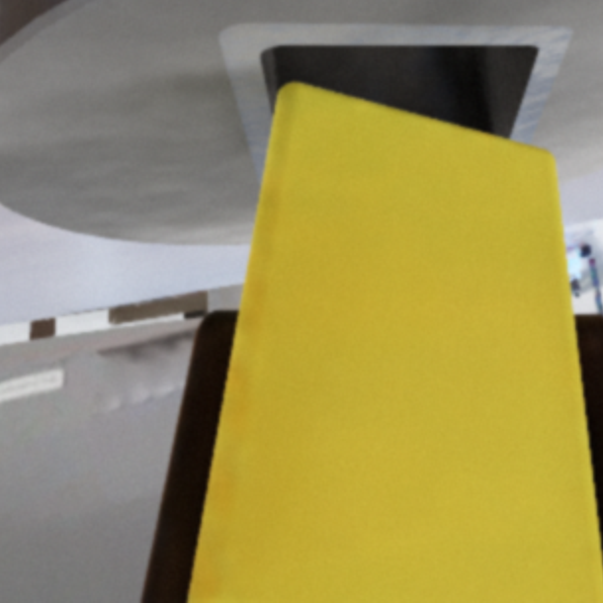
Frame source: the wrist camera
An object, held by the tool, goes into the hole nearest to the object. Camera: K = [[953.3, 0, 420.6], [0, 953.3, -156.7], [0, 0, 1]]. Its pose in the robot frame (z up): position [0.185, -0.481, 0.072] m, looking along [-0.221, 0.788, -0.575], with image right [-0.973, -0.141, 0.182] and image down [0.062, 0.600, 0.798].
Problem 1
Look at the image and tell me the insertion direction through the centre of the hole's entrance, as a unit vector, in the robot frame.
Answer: [0.00, 0.00, -1.00]
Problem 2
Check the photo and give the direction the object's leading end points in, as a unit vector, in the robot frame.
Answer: [-0.23, 0.30, -0.92]
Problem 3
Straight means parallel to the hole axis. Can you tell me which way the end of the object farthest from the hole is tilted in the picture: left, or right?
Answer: Left
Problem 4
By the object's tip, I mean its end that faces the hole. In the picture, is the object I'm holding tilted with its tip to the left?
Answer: No
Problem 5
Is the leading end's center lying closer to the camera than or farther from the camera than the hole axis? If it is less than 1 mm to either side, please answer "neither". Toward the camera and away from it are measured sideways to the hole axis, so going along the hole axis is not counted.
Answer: neither
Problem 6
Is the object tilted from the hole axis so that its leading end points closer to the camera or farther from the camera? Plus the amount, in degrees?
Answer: 20 deg farther
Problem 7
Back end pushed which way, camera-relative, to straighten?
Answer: Away from the camera.
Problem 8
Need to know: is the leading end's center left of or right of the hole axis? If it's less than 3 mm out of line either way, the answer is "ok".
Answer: ok
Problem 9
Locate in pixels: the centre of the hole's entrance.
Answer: [403, 120]
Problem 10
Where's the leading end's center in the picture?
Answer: [418, 234]
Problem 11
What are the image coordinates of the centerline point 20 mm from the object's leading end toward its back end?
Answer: [414, 437]
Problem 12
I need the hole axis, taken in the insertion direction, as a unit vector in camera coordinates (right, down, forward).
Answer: [-0.18, -0.80, 0.57]
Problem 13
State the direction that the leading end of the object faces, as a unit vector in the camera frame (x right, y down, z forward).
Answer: [0.02, -0.57, 0.82]
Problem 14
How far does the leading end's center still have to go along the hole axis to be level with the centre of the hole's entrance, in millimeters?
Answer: 12.6 mm
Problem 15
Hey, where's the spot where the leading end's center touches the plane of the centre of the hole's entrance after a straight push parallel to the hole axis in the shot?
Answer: [398, 121]
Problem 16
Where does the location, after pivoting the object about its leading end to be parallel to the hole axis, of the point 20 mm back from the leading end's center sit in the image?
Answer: [456, 453]
